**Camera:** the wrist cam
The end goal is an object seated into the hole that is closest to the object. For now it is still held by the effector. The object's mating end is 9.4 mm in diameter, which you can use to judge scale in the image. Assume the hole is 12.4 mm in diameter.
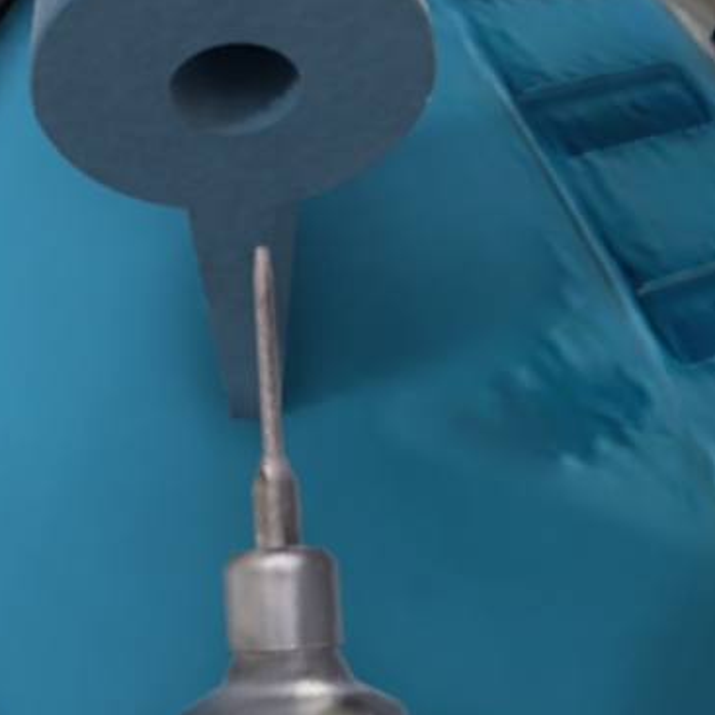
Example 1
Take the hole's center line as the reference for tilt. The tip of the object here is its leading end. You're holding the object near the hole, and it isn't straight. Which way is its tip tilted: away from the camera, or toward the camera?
toward

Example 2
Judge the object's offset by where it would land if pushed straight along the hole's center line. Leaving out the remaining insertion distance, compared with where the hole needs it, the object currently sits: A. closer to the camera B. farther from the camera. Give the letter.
B

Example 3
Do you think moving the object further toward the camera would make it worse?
No
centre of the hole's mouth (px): [234, 90]
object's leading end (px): [261, 245]
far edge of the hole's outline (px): [239, 134]
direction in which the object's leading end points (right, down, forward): [-0.06, -0.99, 0.09]
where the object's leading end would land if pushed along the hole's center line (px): [248, 118]
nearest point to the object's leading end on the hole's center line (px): [246, 219]
